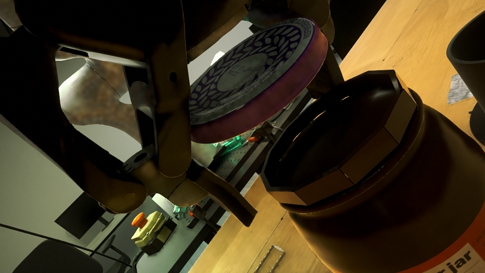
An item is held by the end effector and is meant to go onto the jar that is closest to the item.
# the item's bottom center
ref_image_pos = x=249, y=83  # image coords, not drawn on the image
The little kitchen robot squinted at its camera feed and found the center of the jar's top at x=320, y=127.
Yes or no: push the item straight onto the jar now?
No. Swing the item's top 9° left and 16° away from the camera, pivoting on its bottom. Move the item 8 mm right and 17 mm toward the camera. Then guide it straight on.
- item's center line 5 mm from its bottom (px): x=242, y=73
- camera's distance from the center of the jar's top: 10.3 cm
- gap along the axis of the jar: 28 mm
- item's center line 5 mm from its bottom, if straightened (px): x=241, y=74
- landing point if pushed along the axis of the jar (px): x=294, y=129
